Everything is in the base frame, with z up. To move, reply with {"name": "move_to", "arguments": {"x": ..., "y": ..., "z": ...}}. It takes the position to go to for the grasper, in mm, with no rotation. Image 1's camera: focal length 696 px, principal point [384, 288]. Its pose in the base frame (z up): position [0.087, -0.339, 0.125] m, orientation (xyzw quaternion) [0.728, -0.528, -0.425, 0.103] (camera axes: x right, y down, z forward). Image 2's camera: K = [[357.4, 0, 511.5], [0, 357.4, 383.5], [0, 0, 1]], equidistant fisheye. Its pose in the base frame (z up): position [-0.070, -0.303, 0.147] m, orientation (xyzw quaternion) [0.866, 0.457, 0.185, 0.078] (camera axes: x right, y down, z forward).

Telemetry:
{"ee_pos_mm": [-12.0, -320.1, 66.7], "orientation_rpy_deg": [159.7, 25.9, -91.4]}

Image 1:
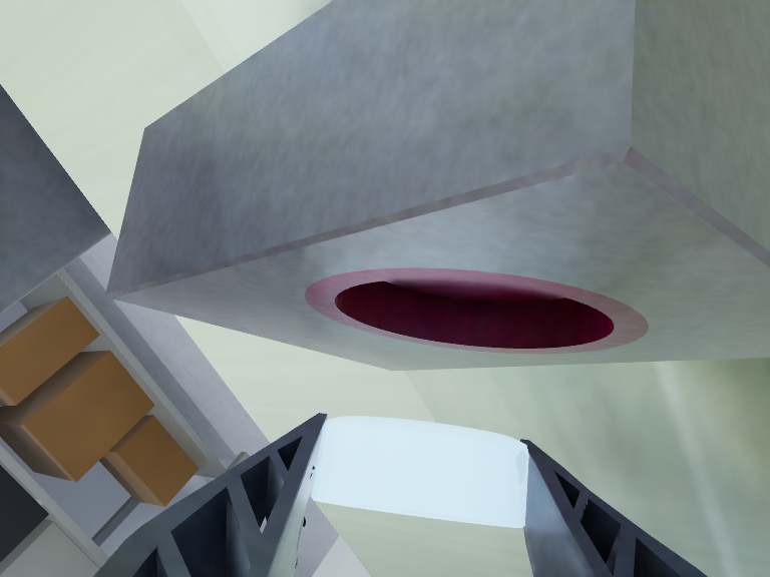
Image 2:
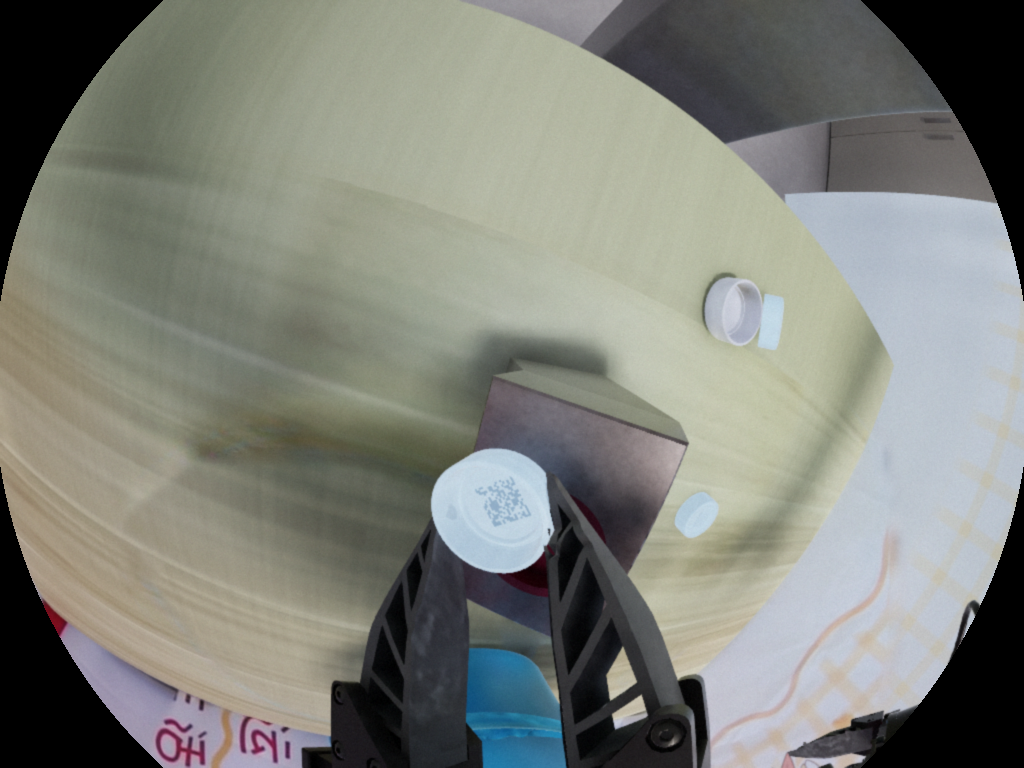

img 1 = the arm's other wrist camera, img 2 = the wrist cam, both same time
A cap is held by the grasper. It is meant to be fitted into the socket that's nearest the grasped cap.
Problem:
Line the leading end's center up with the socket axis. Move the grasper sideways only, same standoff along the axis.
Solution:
{"name": "move_to", "arguments": {"x": 7.4, "y": -327.0, "z": 75.0}}
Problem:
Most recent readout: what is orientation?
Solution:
[159.7, 25.9, -91.4]
